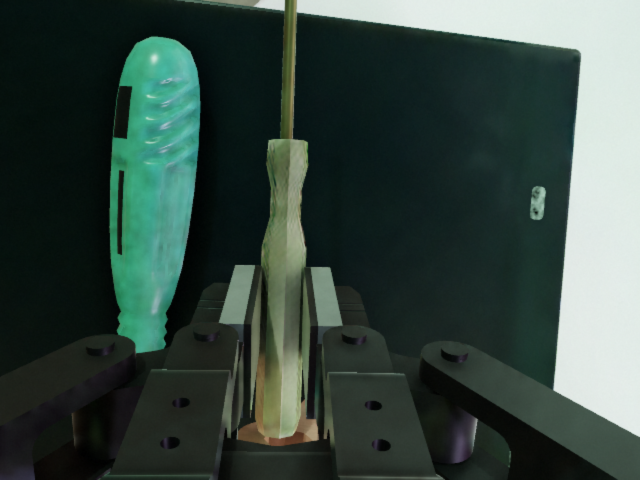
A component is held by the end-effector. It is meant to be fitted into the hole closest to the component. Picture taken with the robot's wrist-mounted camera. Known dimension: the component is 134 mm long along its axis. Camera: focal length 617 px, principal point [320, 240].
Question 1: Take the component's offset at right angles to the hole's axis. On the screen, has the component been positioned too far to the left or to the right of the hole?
It has been positioned too far to the left.

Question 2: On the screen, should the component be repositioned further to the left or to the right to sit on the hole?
It should be repositioned further to the right.

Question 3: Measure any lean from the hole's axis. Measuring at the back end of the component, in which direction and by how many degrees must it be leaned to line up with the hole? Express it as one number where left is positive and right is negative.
-4°
